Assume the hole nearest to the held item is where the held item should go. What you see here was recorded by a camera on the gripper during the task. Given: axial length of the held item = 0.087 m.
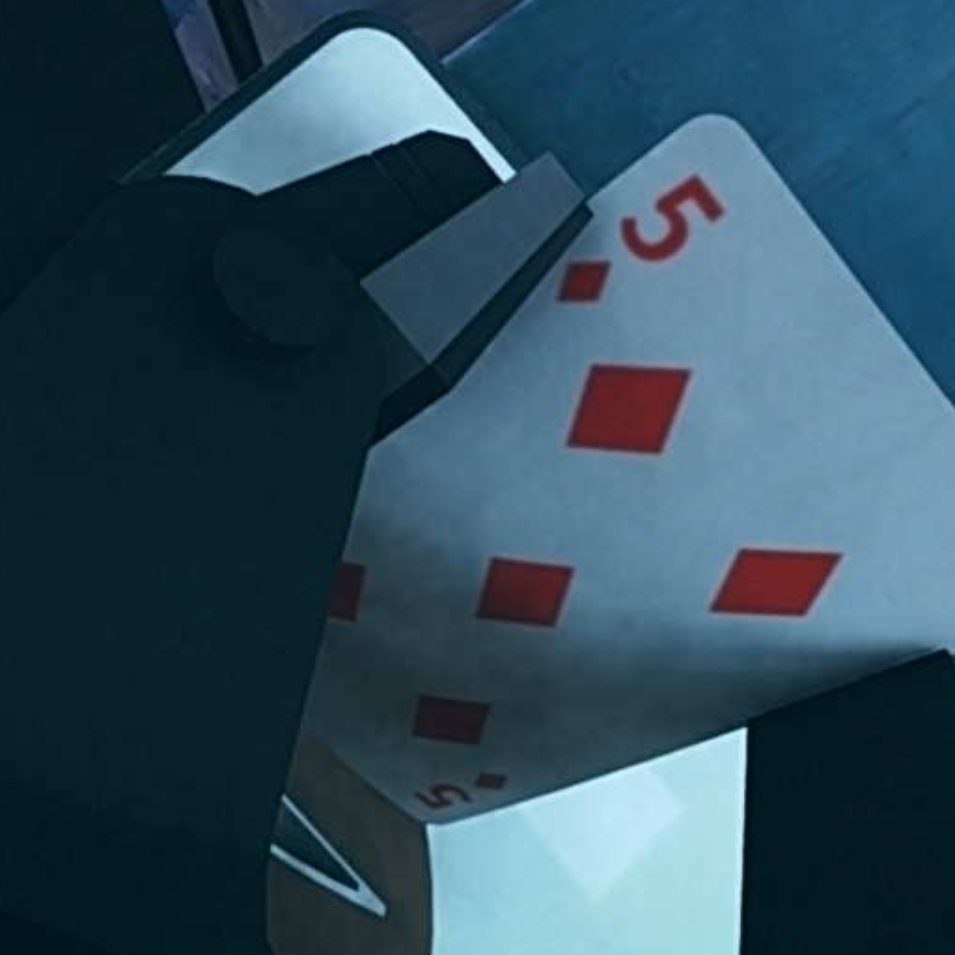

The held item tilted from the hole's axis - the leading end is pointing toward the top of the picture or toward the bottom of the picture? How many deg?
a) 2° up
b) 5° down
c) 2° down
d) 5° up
d

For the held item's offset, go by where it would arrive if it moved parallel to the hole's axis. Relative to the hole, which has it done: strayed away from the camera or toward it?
away

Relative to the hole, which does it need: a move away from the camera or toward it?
toward

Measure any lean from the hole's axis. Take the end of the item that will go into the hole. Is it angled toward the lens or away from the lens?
Away from the lens

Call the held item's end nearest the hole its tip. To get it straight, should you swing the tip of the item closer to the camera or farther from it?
closer
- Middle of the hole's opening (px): [203, 750]
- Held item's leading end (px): [291, 696]
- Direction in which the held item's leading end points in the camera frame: [-0.71, 0.53, 0.47]
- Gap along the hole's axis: 9.1 mm
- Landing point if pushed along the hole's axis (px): [242, 730]
